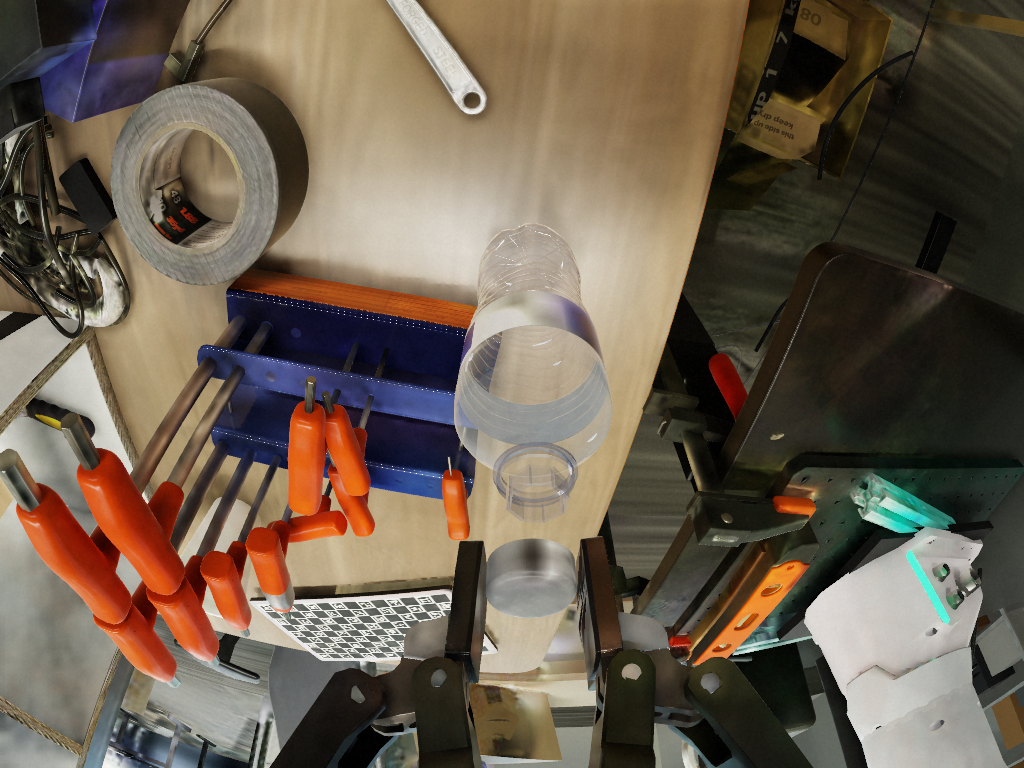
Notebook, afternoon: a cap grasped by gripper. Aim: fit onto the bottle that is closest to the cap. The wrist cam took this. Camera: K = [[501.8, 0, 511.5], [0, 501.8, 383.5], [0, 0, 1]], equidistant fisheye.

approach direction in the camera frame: [-0.01, -0.59, 0.80]
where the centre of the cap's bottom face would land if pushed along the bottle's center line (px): (528, 500)
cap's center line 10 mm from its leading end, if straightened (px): (532, 593)
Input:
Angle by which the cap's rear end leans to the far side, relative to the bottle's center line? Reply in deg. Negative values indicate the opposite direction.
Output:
-1
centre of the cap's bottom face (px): (531, 565)
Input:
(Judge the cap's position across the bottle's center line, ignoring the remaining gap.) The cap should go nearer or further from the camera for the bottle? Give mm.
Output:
Further, 2.2 mm.
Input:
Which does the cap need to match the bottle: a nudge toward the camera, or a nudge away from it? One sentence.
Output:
It needs a nudge away from the camera.
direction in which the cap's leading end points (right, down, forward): [0.01, -0.58, 0.82]
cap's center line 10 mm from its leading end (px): (531, 593)
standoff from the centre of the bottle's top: 25.9 mm
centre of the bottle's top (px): (537, 503)
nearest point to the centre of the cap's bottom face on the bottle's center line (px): (541, 568)
